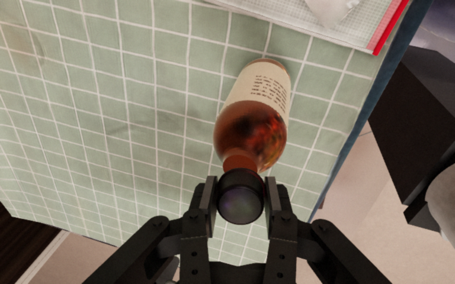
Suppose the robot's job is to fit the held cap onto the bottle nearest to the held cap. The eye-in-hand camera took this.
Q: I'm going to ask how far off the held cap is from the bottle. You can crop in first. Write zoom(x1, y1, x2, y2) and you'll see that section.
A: zoom(190, 130, 300, 240)
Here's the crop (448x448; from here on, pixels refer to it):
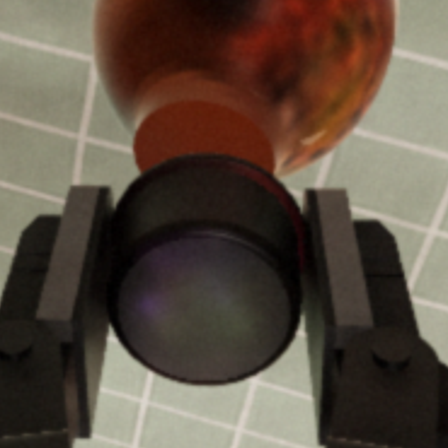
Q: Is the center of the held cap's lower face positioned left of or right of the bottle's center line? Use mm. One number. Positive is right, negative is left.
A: 4.5
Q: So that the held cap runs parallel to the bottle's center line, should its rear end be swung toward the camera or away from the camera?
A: Away
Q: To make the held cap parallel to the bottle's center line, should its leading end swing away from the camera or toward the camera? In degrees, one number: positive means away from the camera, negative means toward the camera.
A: -14
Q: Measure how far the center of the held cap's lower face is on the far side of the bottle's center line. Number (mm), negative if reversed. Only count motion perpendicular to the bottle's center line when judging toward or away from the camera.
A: 2.7
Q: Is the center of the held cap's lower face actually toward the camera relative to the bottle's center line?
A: No
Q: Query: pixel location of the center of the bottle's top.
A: [203, 158]
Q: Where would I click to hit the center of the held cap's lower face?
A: [208, 238]
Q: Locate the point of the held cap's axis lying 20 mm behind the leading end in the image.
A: [203, 307]
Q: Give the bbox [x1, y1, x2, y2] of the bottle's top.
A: [132, 100, 275, 212]
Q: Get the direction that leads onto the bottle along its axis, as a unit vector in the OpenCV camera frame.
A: [0.22, -0.56, 0.80]
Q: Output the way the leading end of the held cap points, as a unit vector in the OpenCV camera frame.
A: [0.08, -0.37, 0.93]
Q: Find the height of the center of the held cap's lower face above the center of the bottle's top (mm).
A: 16.7 mm
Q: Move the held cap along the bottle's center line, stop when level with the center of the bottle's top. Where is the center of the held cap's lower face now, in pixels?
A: [224, 175]
